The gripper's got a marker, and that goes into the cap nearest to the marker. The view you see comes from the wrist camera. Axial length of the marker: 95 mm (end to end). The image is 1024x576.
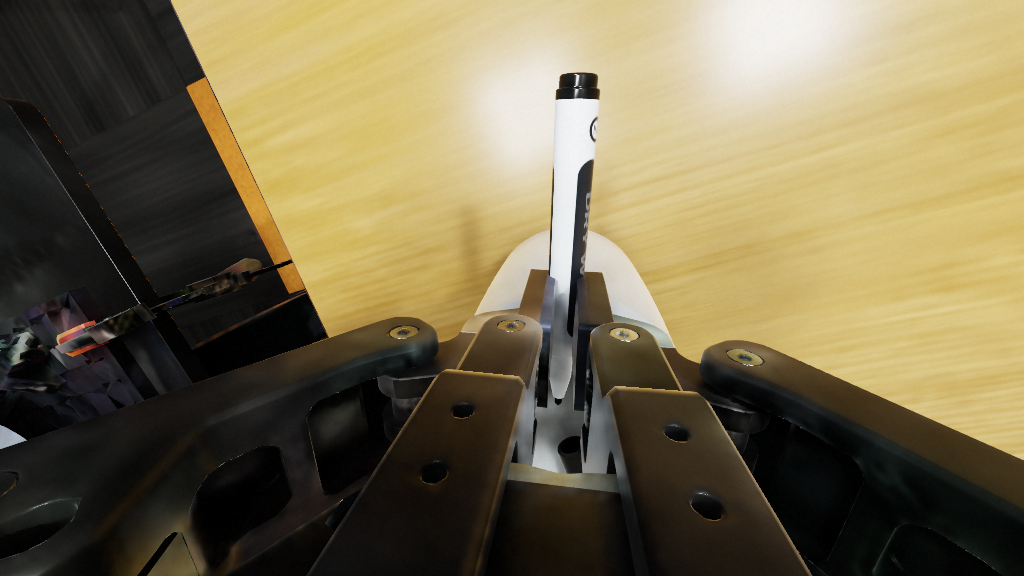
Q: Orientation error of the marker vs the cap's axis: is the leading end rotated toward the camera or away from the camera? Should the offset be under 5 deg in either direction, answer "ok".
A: away

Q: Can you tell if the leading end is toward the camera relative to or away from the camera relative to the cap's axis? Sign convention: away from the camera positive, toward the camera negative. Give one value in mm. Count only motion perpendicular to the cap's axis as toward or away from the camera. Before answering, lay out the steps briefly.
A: Leading end at (557, 405), cap at (571, 445)
Gap along the axis ≈ 13.1 mm
Pushed straight in, it lands at (570, 438)
Its miss has a component of 6.8 px away from the camera
Scale that way ≈ 1.93 px/mm
Offset = 6.8 / 1.93 = 3.5 mm
Answer: +3.5
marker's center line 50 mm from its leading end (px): (566, 260)
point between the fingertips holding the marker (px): (564, 303)
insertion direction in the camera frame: [0.35, 0.91, 0.22]
